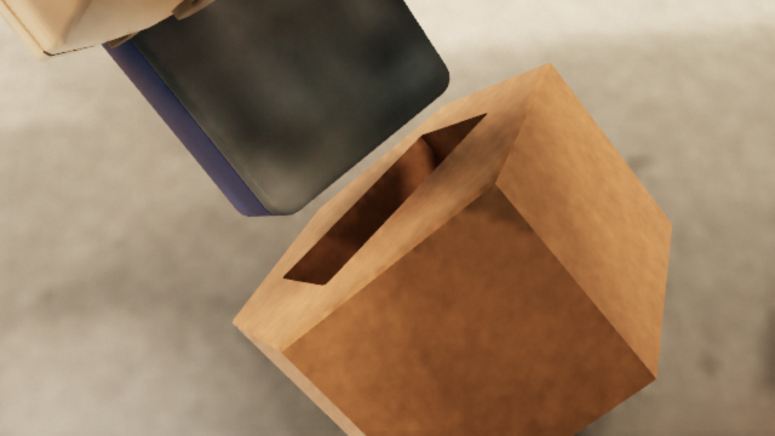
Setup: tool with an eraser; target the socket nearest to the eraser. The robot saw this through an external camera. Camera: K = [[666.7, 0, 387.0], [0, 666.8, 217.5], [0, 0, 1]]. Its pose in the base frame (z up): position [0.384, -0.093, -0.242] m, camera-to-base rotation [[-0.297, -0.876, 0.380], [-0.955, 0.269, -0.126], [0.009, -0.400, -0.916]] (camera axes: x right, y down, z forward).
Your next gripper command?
Tilt the eraser's back end 6 degrees left, pivoting on its leading end. Move the eraser 1.1 mm left and 3.4 mm closer to the camera. Then guide it straight in.

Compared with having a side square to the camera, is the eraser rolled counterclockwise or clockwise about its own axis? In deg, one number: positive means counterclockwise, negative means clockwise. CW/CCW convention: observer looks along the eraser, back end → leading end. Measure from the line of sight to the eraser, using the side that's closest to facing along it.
21

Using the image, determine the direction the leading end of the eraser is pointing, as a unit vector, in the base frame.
[-0.76, -0.36, -0.55]

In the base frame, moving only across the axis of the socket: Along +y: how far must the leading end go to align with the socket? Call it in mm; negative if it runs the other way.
1.1

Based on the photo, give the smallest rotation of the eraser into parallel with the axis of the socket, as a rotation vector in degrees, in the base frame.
[-4, 1, 5]

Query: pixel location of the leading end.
(348, 155)

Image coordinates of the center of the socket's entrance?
(380, 199)

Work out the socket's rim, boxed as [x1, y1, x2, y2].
[281, 112, 489, 286]

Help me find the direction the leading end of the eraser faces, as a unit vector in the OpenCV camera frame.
[0.56, 0.79, 0.26]

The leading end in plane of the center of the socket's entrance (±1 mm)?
no

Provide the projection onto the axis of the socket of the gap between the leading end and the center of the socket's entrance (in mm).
11.7

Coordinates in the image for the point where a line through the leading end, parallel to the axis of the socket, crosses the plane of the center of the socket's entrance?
(382, 193)

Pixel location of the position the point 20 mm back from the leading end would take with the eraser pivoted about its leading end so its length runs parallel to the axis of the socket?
(288, 87)

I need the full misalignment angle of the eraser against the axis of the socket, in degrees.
6
